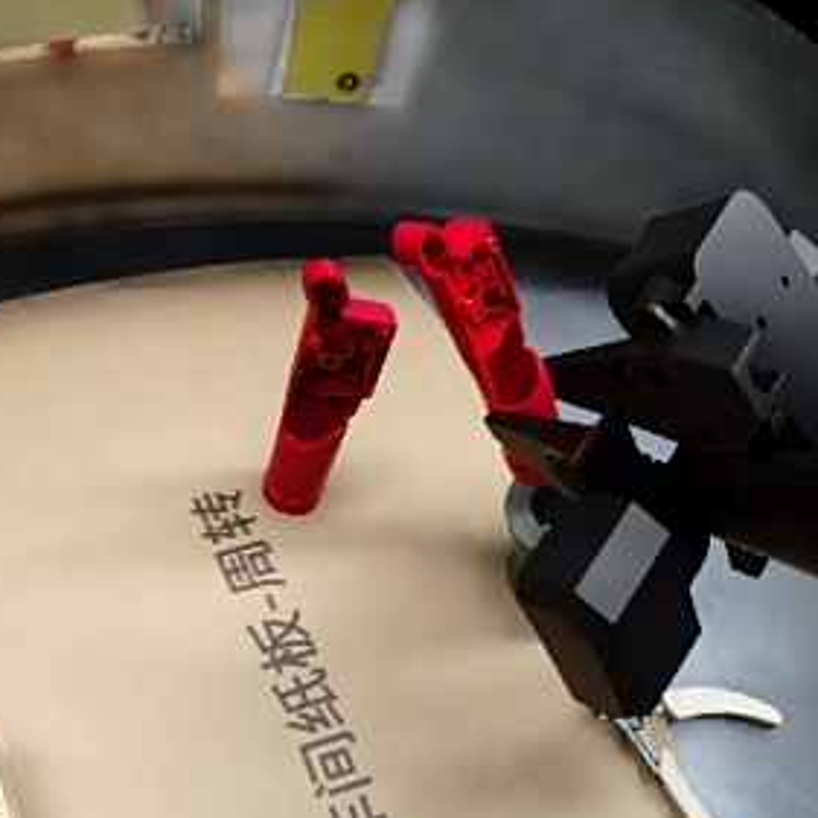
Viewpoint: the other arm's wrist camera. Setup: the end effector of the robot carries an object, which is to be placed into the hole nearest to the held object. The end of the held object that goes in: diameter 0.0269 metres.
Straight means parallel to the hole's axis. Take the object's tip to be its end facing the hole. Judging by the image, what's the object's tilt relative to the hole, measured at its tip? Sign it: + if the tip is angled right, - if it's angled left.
3°

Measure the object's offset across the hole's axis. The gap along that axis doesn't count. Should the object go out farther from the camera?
No

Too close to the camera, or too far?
Too far.

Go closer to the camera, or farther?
Closer.

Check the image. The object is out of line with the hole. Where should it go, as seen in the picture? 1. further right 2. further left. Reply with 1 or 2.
1

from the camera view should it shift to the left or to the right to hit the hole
to the right

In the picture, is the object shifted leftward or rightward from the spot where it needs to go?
It's shifted leftward.

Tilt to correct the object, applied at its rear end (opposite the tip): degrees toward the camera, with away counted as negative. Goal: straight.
2°
